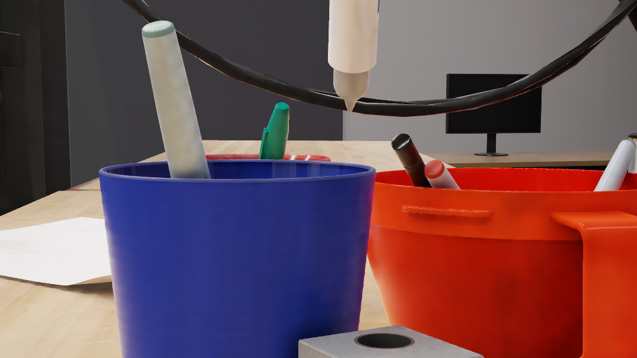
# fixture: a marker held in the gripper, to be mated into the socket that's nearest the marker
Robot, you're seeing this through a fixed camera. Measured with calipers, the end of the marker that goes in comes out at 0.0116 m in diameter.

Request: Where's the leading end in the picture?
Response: (349, 112)
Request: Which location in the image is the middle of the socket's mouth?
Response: (384, 340)
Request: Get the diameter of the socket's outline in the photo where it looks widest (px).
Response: 54 px
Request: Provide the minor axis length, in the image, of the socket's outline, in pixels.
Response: 14 px
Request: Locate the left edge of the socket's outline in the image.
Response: (357, 340)
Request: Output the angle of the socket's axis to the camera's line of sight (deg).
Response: 75°
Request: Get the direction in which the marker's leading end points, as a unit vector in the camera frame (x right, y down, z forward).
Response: [-0.01, 0.77, 0.64]
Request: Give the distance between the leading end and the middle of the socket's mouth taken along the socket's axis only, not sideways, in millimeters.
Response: 58.9 mm
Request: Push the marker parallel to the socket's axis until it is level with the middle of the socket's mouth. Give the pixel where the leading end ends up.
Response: (347, 340)
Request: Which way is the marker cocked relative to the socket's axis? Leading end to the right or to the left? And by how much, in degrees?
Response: left, 2°
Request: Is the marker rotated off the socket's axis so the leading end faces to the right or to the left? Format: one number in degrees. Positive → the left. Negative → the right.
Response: 2
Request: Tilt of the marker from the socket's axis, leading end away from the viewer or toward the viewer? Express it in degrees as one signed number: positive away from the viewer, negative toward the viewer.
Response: 34
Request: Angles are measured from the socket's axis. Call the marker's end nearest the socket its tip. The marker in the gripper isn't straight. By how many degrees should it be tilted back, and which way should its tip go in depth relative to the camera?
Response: 34°, tip toward the camera
